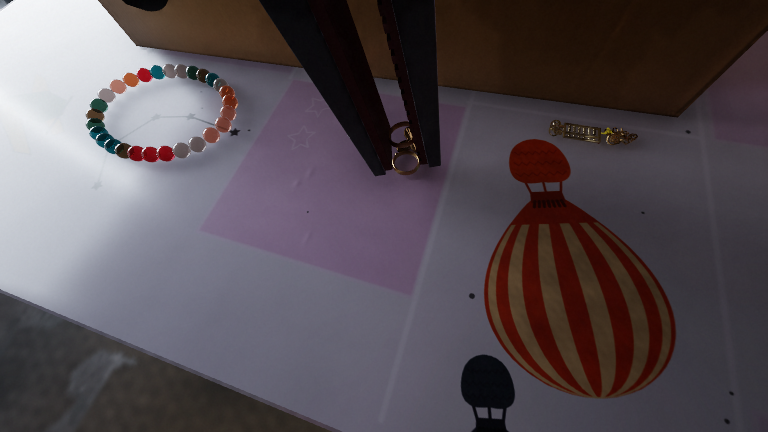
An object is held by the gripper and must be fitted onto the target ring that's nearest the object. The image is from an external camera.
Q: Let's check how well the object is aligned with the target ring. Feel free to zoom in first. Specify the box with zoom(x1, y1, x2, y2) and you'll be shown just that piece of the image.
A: zoom(350, 90, 450, 190)
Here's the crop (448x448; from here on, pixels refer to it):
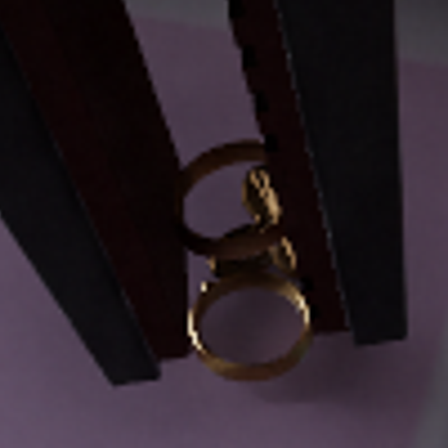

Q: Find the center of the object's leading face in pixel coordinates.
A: (243, 207)

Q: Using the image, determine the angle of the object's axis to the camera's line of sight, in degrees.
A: 45

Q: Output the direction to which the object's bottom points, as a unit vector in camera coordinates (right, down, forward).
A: [0.25, 0.48, 0.84]

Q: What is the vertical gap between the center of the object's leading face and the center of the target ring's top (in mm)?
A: 15.9

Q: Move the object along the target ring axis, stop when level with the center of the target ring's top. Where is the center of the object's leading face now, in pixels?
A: (249, 316)

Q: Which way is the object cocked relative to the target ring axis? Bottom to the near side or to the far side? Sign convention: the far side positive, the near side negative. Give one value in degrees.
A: -3

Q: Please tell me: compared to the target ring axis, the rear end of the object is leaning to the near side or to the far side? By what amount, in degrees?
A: 3 degrees to the far side

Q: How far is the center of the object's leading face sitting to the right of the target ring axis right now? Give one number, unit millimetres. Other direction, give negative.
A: 0.2

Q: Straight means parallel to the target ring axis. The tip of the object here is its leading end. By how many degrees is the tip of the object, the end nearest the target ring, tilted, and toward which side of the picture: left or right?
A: 9° to the right

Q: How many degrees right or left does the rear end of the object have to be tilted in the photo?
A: 9° right.

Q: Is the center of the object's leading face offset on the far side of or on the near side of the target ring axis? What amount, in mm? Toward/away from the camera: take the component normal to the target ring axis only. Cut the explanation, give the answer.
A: 0.1 mm to the far side

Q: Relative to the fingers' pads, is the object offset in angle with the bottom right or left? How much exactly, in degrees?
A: Unclear from this view: somewhere between 12 degrees left and 27 degrees right. A closer look or another angle would help.
